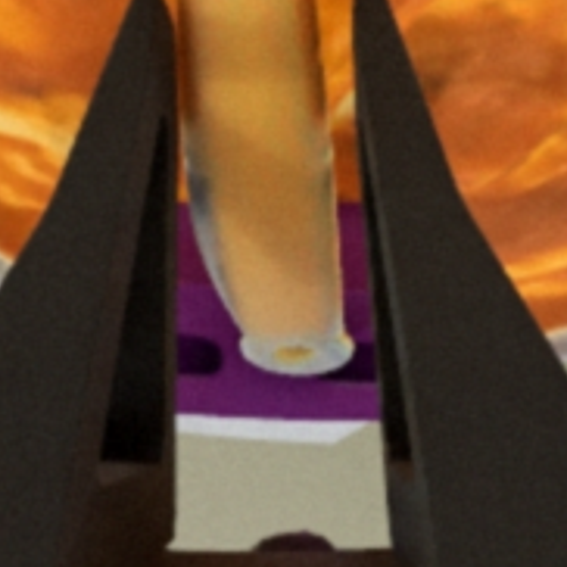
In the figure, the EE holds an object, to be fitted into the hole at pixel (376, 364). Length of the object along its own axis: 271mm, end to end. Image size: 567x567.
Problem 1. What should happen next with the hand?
Tilt the object's tail end 6 deg right and 26 deg down in the image, pivoting on its leading end. Shift the object 1.59 cm right. Then push it straight in.
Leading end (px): (300, 368)
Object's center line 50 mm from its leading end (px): (280, 246)
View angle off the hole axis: 8 deg
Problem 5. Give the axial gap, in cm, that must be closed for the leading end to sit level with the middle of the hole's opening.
Unclear when looking along the axis: roughly 0.00 to 1.00 cm. A side view would help.
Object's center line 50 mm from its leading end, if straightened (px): (317, 379)
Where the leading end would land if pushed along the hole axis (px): (299, 368)
